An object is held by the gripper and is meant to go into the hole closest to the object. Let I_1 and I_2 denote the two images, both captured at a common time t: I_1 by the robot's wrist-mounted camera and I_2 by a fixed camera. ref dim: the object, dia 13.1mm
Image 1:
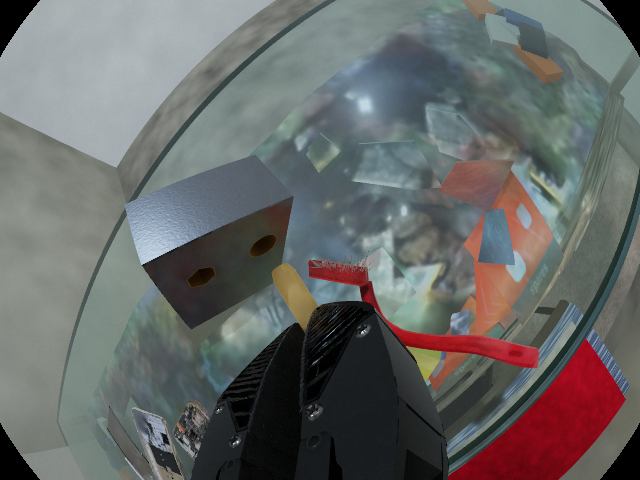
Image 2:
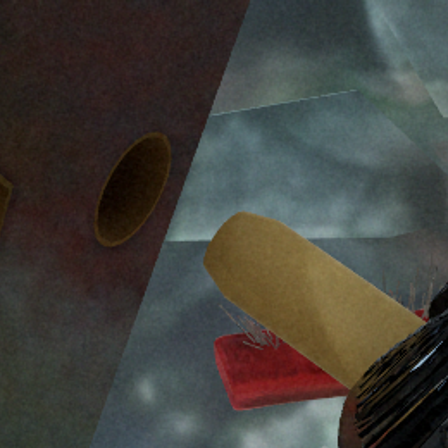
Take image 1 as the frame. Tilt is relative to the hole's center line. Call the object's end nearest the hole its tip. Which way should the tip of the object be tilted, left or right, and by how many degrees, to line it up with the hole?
Left, 6 degrees

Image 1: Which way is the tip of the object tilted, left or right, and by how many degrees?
Right, 6 degrees

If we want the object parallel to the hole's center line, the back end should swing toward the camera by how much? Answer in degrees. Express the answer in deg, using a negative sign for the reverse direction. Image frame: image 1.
3
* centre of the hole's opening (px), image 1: [263, 246]
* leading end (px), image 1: [279, 268]
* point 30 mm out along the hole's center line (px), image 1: [295, 287]
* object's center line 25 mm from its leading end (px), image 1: [304, 308]
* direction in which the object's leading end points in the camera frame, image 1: [-0.54, -0.78, 0.32]
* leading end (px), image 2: [226, 241]
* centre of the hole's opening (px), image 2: [133, 190]
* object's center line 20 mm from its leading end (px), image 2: [339, 321]
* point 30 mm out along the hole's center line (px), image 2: [307, 285]
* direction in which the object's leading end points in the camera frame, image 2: [-0.73, -0.58, 0.37]
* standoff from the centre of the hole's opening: 17 mm
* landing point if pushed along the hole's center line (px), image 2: [133, 190]
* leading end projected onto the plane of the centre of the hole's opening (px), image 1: [263, 246]
